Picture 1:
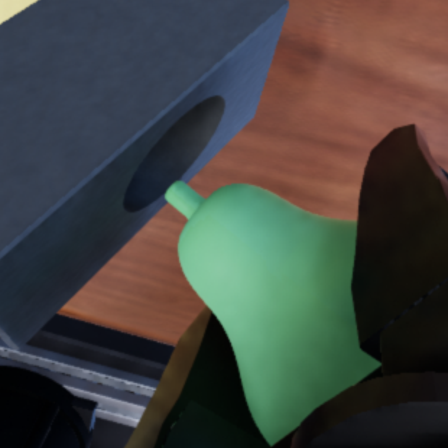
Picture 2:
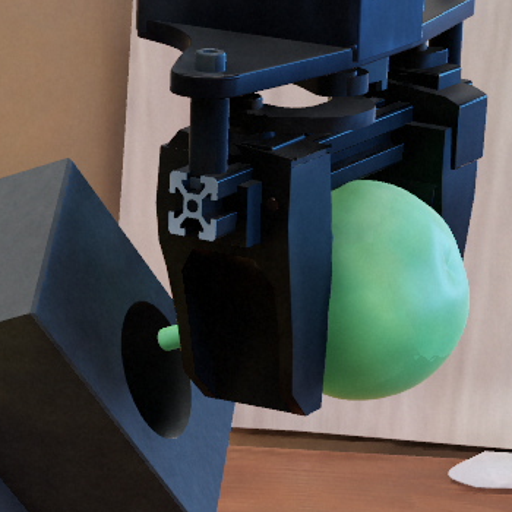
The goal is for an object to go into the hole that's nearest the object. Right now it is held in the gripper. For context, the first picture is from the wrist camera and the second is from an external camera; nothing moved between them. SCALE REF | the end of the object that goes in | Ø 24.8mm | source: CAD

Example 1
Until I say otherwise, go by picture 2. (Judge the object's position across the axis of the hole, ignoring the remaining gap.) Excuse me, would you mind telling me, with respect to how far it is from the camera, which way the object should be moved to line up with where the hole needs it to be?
Farther from the camera

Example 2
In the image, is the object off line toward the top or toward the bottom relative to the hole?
Toward the top
